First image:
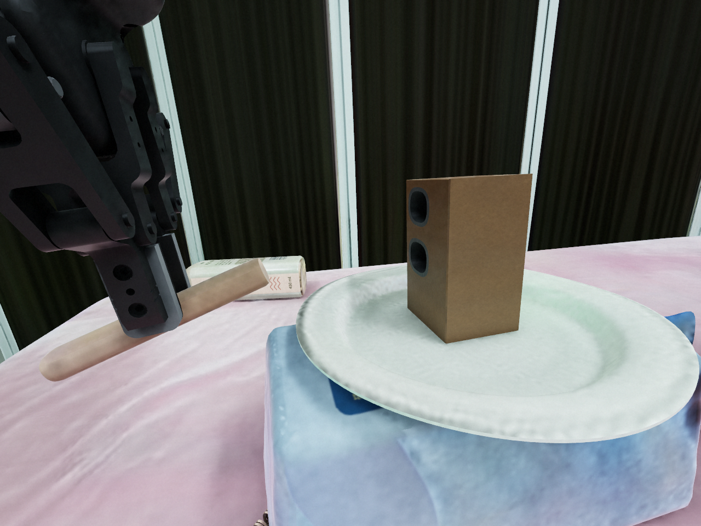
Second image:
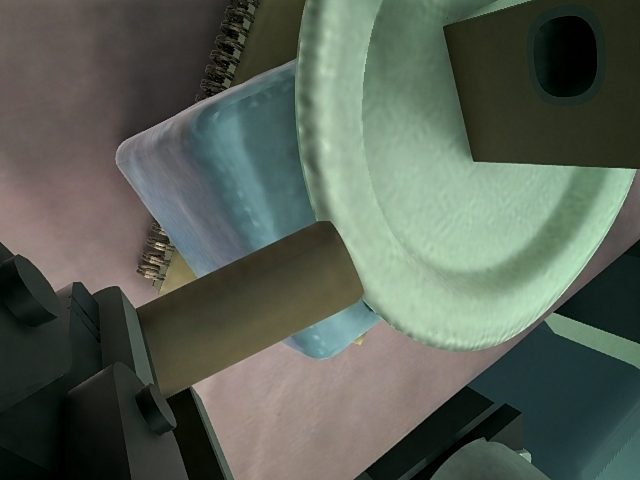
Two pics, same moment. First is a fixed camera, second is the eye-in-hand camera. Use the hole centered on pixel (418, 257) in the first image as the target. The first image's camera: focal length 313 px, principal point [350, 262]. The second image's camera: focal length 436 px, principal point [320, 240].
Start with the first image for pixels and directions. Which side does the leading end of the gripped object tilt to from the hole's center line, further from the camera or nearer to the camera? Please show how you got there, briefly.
If it were straight, the gripped object would be seen about 93° from end-on
It's seen about 97° from end-on
Its rear end leans 97 - 93 = 4° further from the camera, so its leading end points nearer to the camera
Final answer: Nearer
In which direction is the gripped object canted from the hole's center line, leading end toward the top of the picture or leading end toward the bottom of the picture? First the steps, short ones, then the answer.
Leading end at [263, 270]
50 mm back along its center line: [165, 315]
If it were straight, that would be at [152, 282]
The difference has a component of 34.0 px toward the bottom of the picture
At about 2.14 px/mm, that's 34.0 / 2.14 = 15.9 mm
Its rear end leans asin(15.9 / 50) = 19° that way, so its leading end points toward the top of the picture
Final answer: Up
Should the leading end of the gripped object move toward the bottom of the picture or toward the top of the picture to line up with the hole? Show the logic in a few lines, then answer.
Leading end at [263, 270], hole at [418, 257]
Gap along the axis ≈ 86.9 mm
Pushed straight in, it lands at [425, 251]
Its miss has a component of 4.4 px toward the top of the picture
Scale that way ≈ 1.76 px/mm
Offset = 4.4 / 1.76 = 2.5 mm
Final answer: Down
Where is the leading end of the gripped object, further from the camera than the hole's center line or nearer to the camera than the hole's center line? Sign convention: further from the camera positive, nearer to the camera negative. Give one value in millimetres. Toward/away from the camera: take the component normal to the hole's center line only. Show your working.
The first image: leading end at [263, 270], hole at [418, 257]
The second image: leading end at [346, 257], hole at [563, 58]
Let g be the gap along the axis, d the offset away from the first image's camera, and s the offset downward in the first image
s ≈ -2.5 mm
In the first image it looks 74.7 mm out along the axis: 0.91 g + 0.41 d = 74.7
In the second image it looks 11.3 mm across the axis (down is positive): -0.99 d - 0.12 s = 11.3
Solving: g = 87.1 mm, d = -11.1 mm
Final answer: -11.1
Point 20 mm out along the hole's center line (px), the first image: [385, 260]
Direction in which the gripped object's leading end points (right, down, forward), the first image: [0.90, -0.42, 0.13]
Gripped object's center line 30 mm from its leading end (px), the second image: [208, 325]
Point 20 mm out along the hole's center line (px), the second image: [519, 85]
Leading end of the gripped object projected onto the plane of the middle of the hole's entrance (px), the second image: [587, 92]
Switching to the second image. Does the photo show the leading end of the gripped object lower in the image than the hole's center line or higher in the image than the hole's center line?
Lower
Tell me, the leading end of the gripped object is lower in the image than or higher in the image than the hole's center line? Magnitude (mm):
Lower, 11.3 mm
